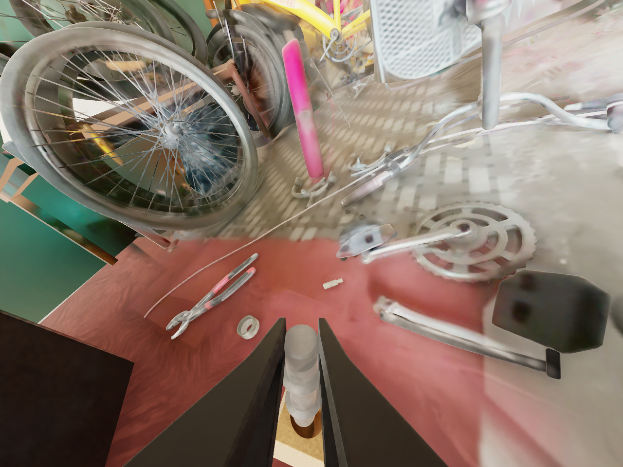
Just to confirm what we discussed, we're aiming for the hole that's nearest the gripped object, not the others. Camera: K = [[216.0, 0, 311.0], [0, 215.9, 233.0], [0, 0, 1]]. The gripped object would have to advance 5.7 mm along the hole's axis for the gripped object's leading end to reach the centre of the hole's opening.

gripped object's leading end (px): [304, 413]
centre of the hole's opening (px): [307, 414]
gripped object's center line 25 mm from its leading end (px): [303, 401]
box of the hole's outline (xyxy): [290, 393, 324, 438]
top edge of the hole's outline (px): [307, 393]
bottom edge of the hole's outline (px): [307, 438]
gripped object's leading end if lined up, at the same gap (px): [309, 412]
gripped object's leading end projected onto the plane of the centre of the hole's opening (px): [302, 415]
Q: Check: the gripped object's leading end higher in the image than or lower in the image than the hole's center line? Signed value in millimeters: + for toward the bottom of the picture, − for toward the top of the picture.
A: 1
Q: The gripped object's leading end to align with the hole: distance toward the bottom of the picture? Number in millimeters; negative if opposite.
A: -1
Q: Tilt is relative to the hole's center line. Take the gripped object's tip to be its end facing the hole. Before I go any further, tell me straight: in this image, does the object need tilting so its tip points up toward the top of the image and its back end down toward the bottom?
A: Yes
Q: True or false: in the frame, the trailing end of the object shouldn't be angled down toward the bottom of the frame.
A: False
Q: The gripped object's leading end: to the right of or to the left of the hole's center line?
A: left
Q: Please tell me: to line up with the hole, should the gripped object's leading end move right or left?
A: right
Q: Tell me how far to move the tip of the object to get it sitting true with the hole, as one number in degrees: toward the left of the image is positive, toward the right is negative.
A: 13°
